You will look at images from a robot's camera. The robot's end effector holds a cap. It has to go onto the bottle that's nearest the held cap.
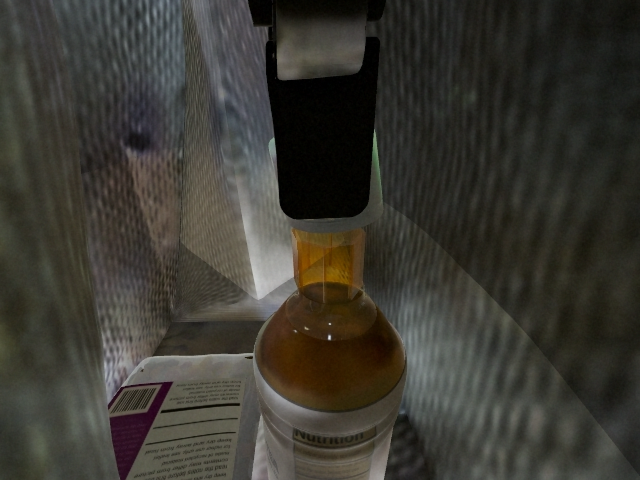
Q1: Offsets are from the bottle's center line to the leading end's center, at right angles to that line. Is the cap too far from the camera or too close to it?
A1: Too close to the camera, by 4.1 mm.
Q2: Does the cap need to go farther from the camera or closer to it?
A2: Farther from the camera, by 4.1 mm.
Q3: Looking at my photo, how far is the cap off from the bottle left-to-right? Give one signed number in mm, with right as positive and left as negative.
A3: +2.0 mm
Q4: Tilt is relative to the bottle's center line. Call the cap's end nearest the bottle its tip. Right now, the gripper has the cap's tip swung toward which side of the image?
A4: Right
